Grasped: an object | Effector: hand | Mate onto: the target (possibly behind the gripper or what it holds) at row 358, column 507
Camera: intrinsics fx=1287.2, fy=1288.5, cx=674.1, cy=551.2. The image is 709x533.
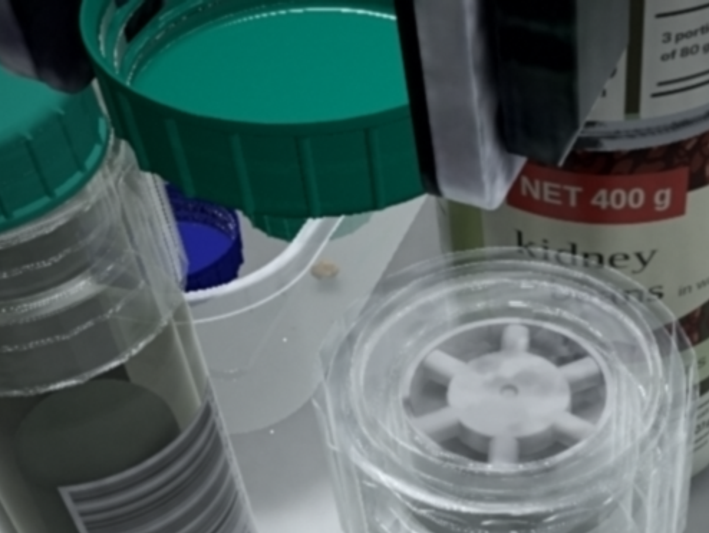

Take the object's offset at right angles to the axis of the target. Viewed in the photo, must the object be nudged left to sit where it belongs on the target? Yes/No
No
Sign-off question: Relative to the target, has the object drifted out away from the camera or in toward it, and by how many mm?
Out away from the camera, 7.0 mm
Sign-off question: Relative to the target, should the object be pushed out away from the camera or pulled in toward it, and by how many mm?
In toward the camera, 7.0 mm
